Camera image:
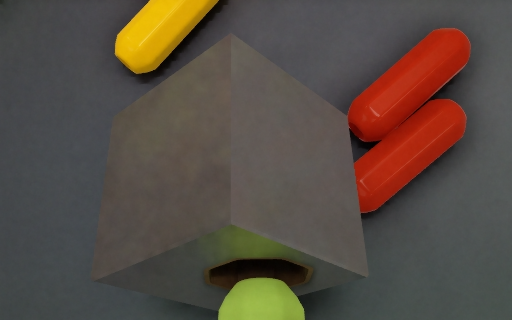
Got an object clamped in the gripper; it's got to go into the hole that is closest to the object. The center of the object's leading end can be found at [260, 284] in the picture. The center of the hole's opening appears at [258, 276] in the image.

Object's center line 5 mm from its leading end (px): [260, 307]
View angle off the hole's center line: 72.0°
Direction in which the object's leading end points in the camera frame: [-0.01, -0.86, 0.51]
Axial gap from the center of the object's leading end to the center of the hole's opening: 1.3 mm
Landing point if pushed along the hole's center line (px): [260, 278]
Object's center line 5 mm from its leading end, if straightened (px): [261, 307]
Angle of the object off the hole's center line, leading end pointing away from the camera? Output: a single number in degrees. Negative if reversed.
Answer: 0.1
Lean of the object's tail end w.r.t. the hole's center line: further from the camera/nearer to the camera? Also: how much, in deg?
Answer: Nearer, 0.1°
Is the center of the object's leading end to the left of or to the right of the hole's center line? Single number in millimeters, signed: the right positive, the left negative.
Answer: 0.5
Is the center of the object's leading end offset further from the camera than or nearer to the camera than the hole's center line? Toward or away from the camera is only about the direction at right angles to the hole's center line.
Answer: Further
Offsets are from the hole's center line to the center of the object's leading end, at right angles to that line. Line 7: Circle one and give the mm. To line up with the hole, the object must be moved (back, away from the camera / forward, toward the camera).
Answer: Forward, toward the camera, 1.9 mm
